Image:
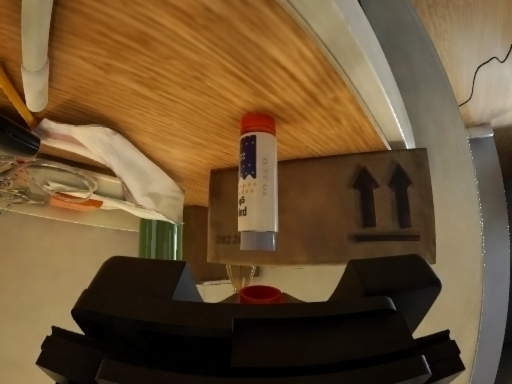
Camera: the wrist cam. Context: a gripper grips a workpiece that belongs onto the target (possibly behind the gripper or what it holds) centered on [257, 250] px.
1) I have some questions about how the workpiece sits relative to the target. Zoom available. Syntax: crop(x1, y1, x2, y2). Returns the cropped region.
crop(210, 230, 310, 330)
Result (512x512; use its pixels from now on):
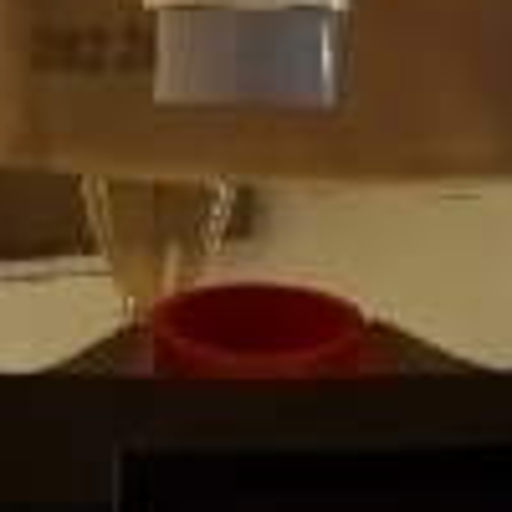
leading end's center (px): (257, 318)
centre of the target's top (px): (245, 103)
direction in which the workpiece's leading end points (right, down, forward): [0.02, -1.00, 0.02]
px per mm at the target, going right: 8.2
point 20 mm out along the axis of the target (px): (241, 264)
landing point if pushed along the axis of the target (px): (262, 104)

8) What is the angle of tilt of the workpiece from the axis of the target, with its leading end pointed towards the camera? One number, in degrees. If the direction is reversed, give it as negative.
11.9

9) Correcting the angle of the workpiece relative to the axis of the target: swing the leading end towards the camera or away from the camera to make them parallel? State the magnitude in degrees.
11.9° away

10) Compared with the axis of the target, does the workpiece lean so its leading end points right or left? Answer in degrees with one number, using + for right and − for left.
0.2
